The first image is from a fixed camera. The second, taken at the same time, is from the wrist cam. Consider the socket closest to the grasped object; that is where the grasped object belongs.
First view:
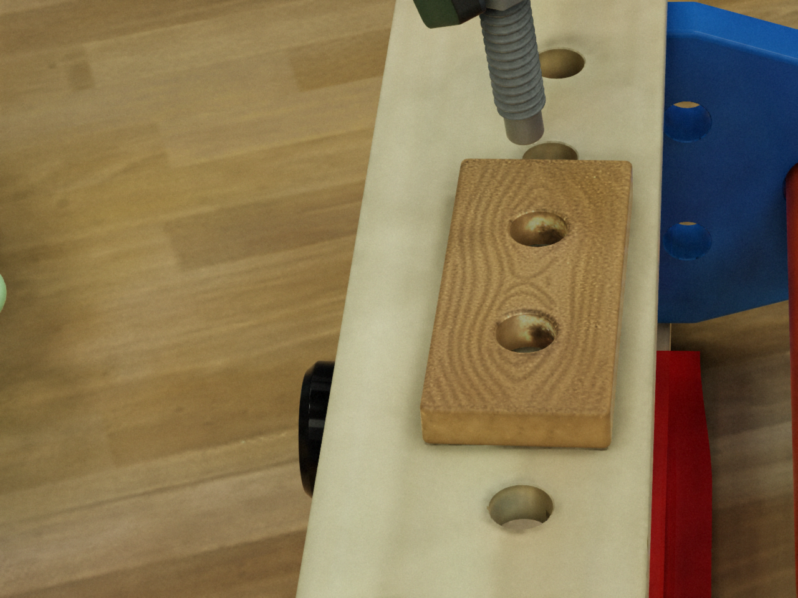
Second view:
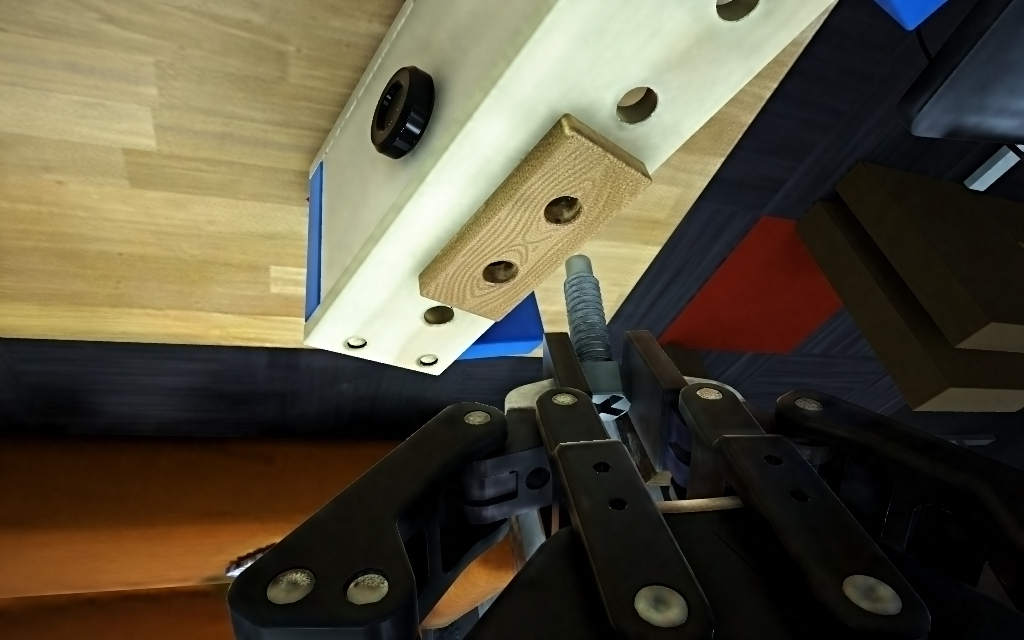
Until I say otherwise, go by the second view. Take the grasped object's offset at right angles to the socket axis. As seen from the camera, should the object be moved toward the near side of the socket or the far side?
far
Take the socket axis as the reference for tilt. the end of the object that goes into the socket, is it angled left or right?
right
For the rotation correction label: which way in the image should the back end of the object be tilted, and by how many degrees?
Right, 7°
